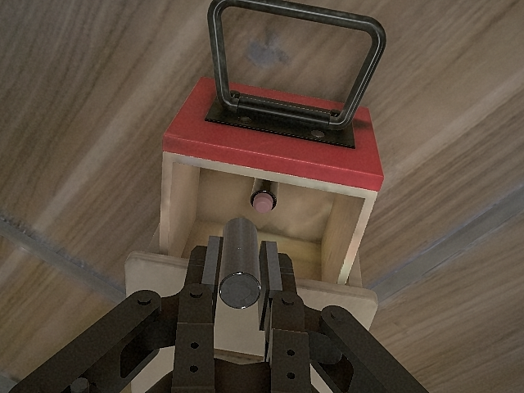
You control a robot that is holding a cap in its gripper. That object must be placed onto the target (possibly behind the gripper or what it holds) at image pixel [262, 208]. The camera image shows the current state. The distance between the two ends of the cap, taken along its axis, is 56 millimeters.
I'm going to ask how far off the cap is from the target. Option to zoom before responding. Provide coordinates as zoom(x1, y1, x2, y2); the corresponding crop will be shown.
zoom(180, 150, 310, 280)
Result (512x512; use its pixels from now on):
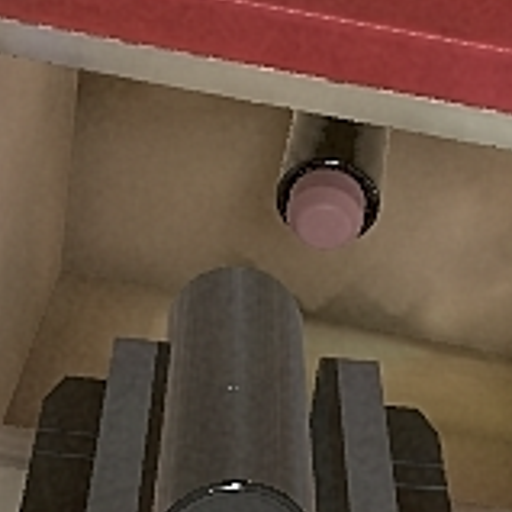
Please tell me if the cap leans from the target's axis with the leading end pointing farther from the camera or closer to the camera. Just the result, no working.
farther
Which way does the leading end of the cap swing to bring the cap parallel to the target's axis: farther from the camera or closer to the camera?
closer
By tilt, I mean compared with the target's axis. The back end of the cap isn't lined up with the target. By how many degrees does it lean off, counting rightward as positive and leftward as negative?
+6°
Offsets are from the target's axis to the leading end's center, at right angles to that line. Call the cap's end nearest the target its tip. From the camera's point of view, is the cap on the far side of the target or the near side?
The near side
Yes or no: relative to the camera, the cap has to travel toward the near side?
No
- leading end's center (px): (234, 328)
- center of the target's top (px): (322, 229)
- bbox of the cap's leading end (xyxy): [166, 266, 302, 388]
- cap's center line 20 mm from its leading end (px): (234, 397)
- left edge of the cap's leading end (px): (166, 318)
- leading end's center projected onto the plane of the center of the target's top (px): (260, 210)
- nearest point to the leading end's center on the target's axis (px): (302, 348)
